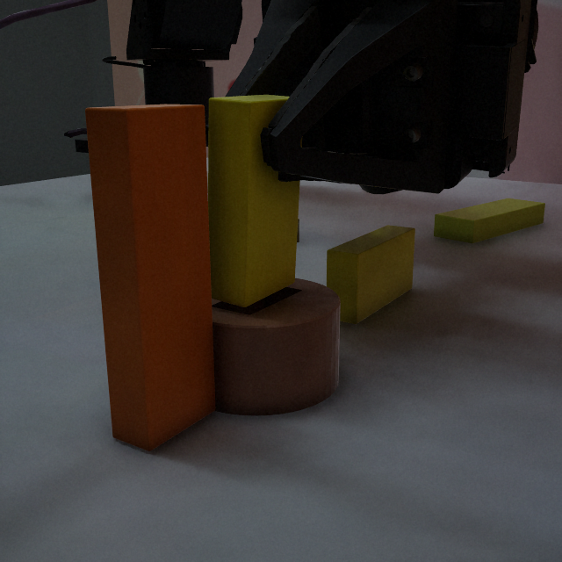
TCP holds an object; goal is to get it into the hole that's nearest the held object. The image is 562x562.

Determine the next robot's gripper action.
Tilt the object's top 3° to the left and 3° further from the camera, pivoting on its lower end. Move the object 1.7 mm to the right and 1.9 mm further from the camera. Then slide it straight in.
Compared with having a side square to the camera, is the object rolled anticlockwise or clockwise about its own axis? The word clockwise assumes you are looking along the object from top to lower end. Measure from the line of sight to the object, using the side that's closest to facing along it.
Clockwise
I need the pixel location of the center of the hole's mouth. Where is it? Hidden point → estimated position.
(258, 297)
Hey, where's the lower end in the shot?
(252, 290)
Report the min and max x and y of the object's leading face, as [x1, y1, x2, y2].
[206, 274, 295, 308]
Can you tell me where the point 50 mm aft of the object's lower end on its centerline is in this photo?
(257, 130)
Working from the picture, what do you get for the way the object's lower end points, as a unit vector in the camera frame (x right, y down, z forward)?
[-0.04, 0.94, 0.32]
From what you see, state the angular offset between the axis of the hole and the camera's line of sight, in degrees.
72°
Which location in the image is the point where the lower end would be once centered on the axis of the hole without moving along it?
(257, 288)
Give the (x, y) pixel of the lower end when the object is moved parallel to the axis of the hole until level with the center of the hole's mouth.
(252, 299)
